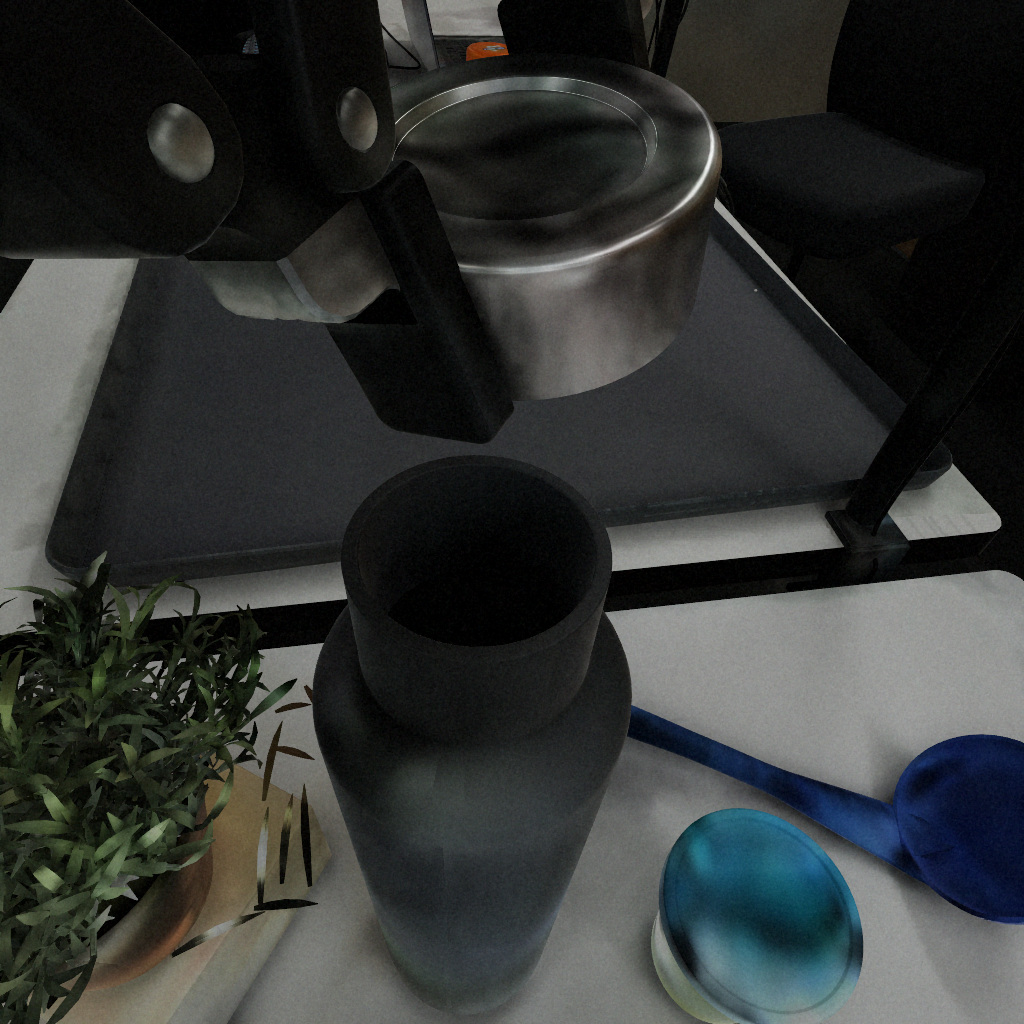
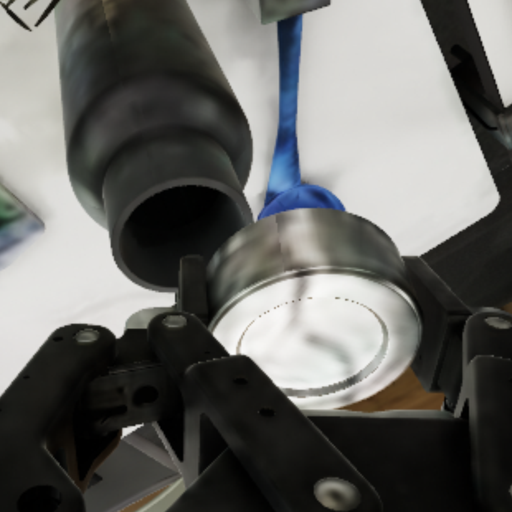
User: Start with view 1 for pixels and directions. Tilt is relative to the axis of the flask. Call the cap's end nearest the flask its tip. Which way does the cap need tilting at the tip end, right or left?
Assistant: Left
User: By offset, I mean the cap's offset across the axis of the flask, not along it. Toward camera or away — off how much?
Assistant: 27.1 mm away from the camera.
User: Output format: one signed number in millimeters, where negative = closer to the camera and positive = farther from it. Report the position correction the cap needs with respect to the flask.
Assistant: -27.1
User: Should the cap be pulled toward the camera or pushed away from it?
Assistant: pulled
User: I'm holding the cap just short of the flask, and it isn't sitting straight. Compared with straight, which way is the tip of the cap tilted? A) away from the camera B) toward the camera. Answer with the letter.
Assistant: A
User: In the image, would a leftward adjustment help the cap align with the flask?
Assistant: Yes
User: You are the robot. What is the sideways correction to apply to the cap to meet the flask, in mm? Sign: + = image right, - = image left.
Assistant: -5.6 mm
